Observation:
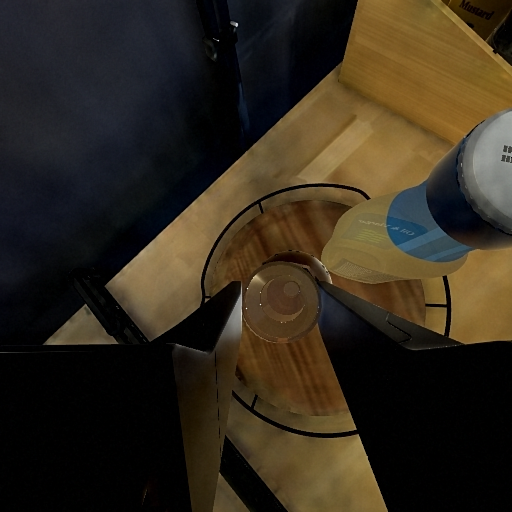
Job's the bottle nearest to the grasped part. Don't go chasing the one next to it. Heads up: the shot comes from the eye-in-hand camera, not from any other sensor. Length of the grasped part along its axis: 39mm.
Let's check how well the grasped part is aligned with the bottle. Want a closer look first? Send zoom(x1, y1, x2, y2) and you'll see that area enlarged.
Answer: zoom(180, 230, 340, 390)
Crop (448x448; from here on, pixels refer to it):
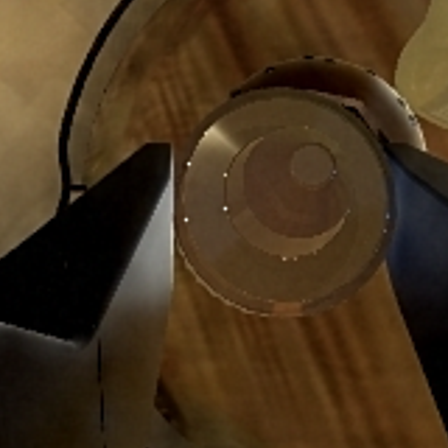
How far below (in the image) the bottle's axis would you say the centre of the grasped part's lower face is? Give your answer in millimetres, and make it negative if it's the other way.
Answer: 8.6
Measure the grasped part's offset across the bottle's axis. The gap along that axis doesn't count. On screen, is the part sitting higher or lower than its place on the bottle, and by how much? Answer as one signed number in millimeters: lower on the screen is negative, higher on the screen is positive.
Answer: -8.6 mm
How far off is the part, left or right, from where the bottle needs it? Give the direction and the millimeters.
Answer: 8.4 mm left
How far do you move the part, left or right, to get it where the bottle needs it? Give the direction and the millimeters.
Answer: 8.4 mm right
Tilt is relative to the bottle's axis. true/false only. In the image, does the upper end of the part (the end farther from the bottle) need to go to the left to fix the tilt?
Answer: true
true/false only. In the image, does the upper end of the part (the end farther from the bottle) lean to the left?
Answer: false
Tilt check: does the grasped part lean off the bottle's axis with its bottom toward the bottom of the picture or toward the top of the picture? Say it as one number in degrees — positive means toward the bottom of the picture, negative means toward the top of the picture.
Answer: 8
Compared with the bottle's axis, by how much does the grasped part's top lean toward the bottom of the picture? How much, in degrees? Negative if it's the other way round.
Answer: -8
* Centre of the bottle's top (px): (321, 158)
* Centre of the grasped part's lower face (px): (271, 210)
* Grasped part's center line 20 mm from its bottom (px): (288, 191)
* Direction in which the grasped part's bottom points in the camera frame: [-0.03, 0.30, 0.95]
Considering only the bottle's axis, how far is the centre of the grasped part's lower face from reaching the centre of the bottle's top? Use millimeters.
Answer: Can't tell exactly when looking along the axis: probably 9 to 24 mm. A look from the side would settle it.
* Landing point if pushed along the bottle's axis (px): (274, 208)
